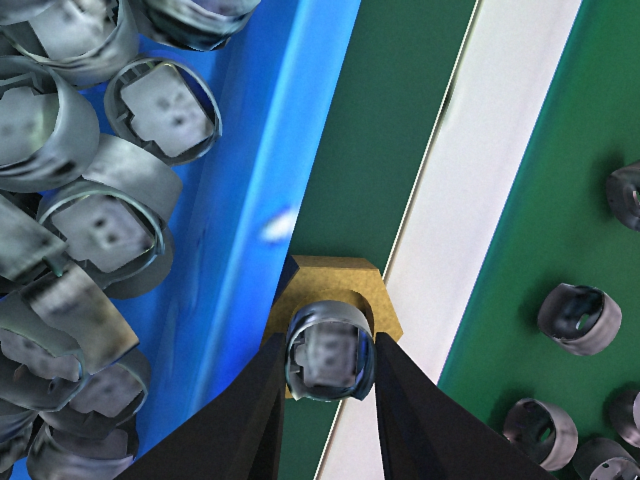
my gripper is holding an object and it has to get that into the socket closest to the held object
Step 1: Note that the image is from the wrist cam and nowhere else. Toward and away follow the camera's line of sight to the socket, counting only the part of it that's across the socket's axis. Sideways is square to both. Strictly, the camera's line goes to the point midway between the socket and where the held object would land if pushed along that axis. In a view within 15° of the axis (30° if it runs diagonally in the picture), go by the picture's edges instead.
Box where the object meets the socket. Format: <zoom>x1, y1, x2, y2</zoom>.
<zoom>230, 230, 430, 430</zoom>
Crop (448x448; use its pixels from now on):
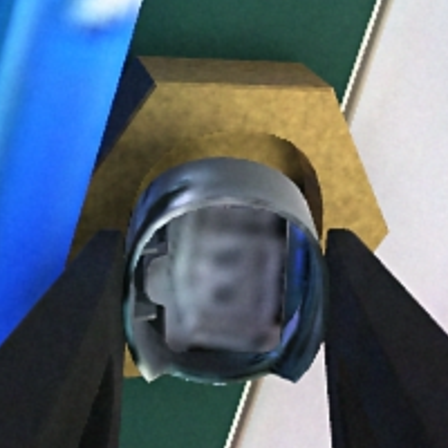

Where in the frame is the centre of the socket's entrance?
(227, 235)

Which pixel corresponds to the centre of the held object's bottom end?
(220, 255)

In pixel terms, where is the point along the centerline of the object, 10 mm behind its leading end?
(224, 294)

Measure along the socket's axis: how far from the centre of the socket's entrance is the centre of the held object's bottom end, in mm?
12 mm

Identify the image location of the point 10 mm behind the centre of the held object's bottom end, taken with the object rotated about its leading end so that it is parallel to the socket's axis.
(242, 294)

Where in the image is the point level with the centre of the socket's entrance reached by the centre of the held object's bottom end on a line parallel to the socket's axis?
(198, 216)

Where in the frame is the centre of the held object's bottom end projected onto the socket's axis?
(251, 275)

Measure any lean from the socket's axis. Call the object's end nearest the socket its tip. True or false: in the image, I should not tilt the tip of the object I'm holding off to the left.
False

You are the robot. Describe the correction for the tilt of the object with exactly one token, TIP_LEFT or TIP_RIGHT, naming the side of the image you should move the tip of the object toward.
TIP_LEFT

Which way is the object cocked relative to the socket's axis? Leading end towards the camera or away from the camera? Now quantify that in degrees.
Away, 7.2°

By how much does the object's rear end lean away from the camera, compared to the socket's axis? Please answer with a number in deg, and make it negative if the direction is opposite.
-7.2

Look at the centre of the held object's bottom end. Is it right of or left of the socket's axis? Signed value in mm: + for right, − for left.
-2

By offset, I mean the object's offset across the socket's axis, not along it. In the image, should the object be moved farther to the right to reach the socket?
Yes

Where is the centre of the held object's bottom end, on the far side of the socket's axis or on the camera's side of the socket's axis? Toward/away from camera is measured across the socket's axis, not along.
Camera's side

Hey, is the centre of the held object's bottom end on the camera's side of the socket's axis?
Yes
